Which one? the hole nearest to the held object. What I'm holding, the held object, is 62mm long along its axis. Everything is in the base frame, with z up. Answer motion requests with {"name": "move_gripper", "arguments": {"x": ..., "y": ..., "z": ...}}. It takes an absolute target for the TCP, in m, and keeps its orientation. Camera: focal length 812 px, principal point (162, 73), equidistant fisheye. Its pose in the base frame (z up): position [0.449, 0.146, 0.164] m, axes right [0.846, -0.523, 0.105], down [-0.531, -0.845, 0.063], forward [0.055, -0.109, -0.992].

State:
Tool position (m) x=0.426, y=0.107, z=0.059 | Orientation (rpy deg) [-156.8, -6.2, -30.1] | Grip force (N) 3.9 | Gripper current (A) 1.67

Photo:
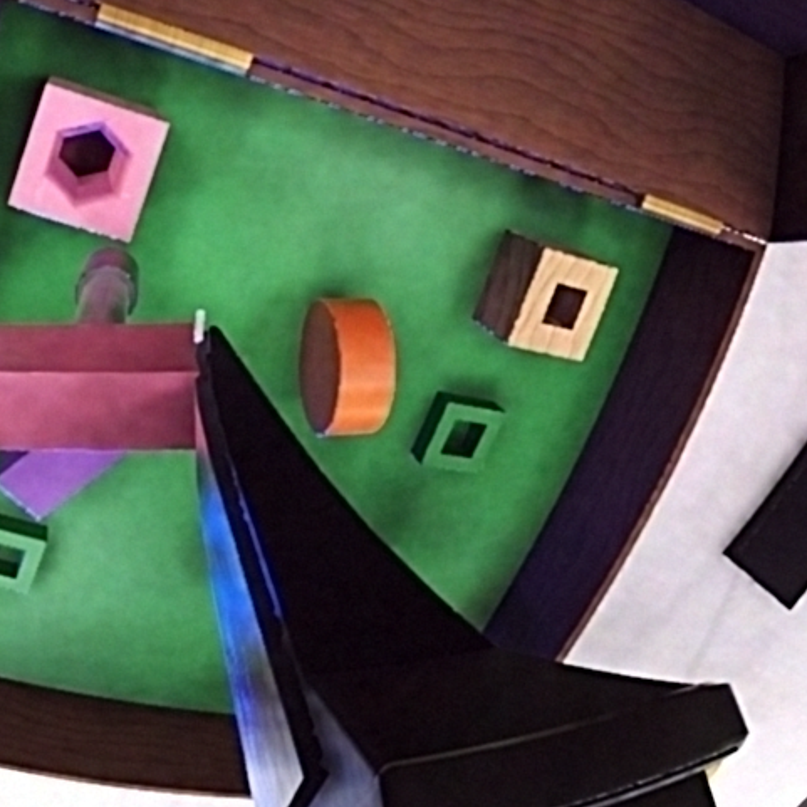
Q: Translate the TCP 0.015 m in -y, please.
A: {"name": "move_gripper", "arguments": {"x": 0.426, "y": 0.092, "z": 0.059}}
